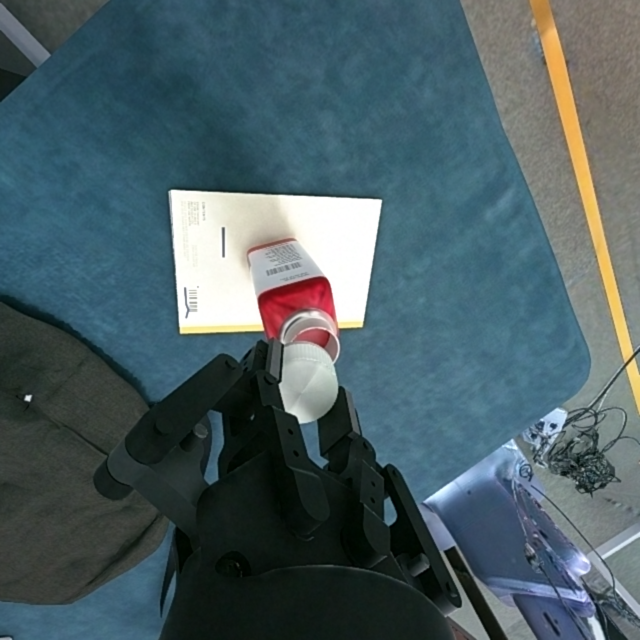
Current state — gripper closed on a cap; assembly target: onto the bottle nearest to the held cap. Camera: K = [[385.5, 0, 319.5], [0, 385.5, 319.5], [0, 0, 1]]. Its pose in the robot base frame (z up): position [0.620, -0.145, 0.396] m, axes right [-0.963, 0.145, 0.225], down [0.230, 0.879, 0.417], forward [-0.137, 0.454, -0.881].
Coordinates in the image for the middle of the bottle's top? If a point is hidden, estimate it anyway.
(313, 351)
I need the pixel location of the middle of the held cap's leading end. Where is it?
(298, 373)
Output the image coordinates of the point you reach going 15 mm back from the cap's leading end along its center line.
(301, 387)
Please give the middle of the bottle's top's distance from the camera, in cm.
24.5 cm
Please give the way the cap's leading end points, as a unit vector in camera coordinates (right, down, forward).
[-0.13, -0.37, 0.92]
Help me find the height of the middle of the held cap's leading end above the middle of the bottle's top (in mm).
24.6 mm
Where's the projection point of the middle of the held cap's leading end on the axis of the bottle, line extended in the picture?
(322, 372)
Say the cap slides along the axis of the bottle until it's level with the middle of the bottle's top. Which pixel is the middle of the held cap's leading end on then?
(291, 352)
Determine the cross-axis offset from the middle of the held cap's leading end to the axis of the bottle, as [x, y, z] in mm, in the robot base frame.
[-13.8, 3.4, 0.0]
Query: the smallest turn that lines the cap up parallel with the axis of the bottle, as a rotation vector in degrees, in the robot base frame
[-4, -5, 0]
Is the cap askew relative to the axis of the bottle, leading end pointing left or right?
Right
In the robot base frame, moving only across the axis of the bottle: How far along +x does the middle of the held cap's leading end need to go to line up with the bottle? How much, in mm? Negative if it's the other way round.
-13.8
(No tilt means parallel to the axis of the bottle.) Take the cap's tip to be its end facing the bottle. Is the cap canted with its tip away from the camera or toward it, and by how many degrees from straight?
Tip away from the camera, 5°
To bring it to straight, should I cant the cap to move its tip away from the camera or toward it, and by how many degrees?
Tip toward the camera, 5°
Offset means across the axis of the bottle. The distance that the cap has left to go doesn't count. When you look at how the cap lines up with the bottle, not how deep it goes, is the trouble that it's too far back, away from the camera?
No
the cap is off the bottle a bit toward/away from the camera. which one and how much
toward, 5.4 mm
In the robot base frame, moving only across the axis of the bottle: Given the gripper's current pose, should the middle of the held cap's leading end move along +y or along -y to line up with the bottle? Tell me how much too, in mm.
+y, 3.4 mm
